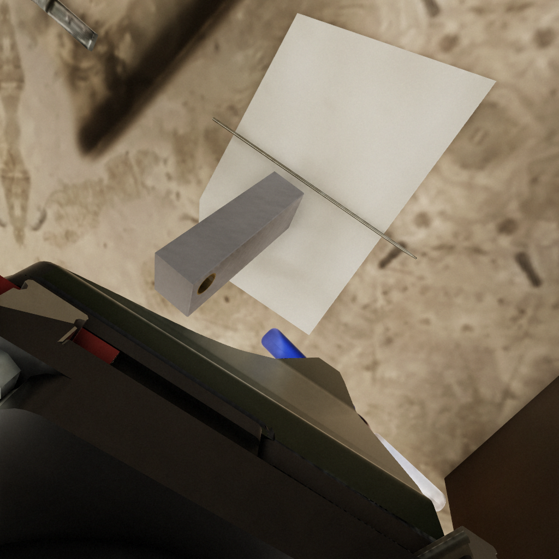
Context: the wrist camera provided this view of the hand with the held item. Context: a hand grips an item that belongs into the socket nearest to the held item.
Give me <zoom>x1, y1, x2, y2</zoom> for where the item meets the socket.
<zoom>160, 230, 310, 380</zoom>
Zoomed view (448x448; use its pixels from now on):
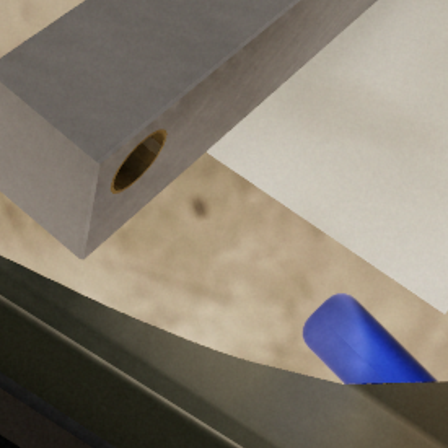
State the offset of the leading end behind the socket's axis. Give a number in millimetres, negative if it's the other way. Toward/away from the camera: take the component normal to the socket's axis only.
+2.7
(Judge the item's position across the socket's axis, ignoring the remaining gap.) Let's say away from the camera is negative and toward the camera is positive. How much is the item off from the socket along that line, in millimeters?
-2.7 mm
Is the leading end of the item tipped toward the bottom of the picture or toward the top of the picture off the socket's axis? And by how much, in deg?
4° up
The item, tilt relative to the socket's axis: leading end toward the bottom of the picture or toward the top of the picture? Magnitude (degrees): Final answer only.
4° up
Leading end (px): [316, 308]
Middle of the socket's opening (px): [139, 161]
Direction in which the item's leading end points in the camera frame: [-0.73, -0.67, 0.16]
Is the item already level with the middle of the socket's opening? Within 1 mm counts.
No
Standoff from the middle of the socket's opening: 34.5 mm
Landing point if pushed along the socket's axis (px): [143, 164]
